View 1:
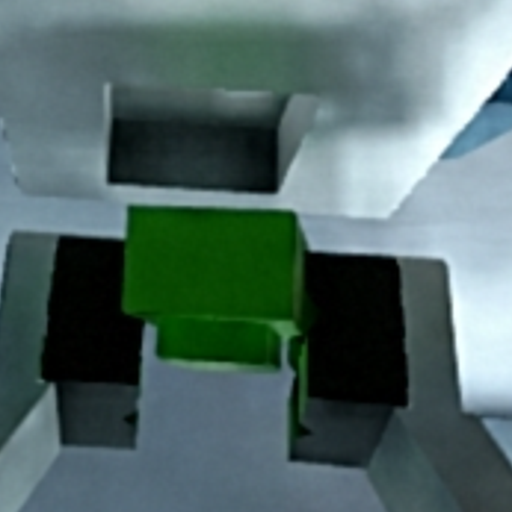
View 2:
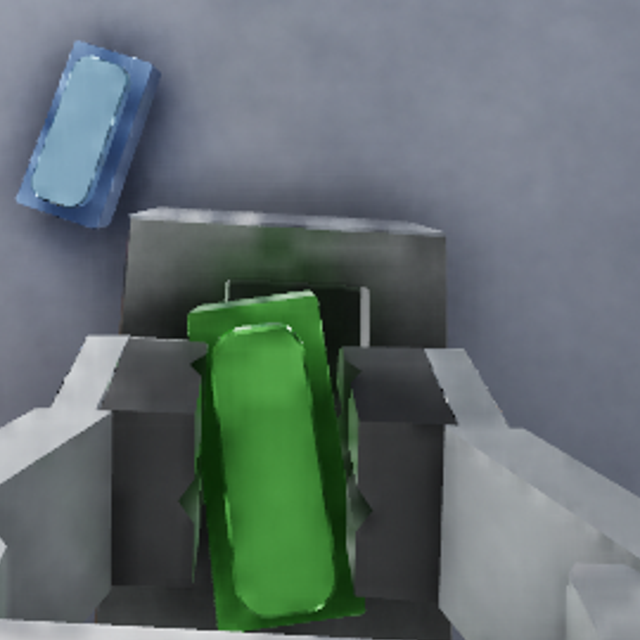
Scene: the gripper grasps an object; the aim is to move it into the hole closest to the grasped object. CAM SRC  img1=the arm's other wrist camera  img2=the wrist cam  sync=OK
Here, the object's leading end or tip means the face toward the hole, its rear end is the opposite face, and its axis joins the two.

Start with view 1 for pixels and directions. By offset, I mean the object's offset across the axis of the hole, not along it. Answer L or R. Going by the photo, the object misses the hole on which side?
R

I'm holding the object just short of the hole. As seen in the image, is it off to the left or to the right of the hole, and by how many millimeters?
To the right, 3.1 mm

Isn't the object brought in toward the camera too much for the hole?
No

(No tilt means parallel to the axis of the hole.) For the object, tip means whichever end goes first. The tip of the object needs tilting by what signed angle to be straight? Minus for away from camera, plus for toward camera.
-6°

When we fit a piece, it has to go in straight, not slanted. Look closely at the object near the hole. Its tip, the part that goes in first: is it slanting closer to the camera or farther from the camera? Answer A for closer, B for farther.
A
